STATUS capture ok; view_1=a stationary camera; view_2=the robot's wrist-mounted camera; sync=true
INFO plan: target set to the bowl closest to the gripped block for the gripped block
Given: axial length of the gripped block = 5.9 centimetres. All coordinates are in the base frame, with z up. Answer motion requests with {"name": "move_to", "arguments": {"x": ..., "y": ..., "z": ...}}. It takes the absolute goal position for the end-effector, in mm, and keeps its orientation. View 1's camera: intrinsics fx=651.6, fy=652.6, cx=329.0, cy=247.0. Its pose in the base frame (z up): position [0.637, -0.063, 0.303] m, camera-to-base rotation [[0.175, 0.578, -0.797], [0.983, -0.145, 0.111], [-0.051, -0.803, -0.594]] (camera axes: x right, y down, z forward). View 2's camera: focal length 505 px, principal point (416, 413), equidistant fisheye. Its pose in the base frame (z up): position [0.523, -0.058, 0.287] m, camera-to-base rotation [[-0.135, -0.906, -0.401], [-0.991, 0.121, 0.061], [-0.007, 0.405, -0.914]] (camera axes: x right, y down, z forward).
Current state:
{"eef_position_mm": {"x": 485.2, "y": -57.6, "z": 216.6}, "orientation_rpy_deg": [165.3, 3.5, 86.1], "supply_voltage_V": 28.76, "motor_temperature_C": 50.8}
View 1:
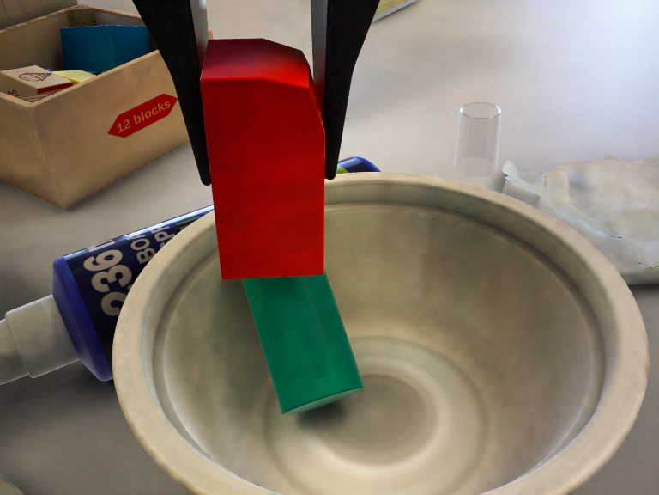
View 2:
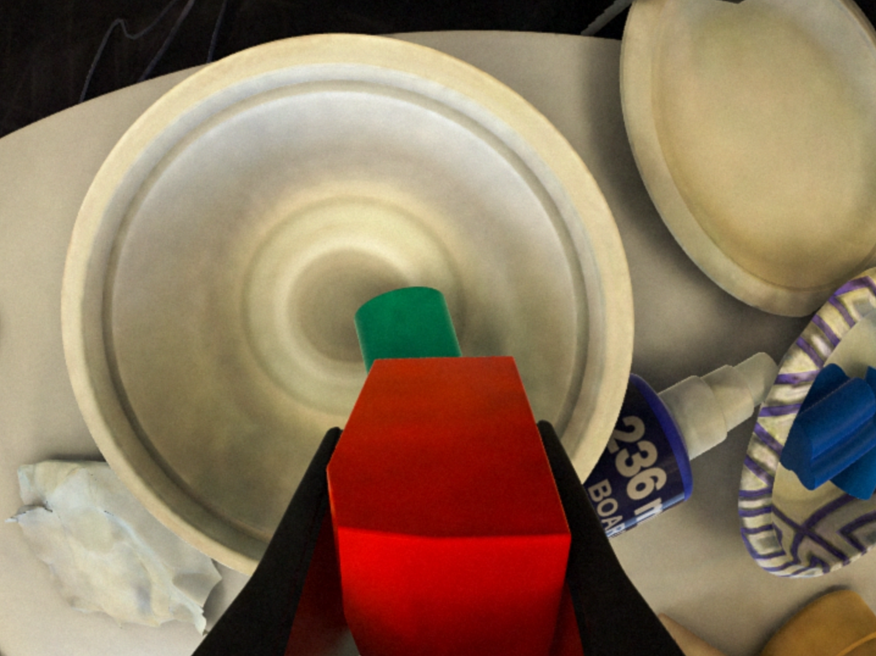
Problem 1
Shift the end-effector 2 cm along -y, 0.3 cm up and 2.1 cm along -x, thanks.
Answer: {"name": "move_to", "arguments": {"x": 464.2, "y": -77.6, "z": 219.6}}

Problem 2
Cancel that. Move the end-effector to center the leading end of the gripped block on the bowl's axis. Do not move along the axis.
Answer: {"name": "move_to", "arguments": {"x": 498.0, "y": -29.4, "z": 216.6}}

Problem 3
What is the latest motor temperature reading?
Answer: 50.8 C
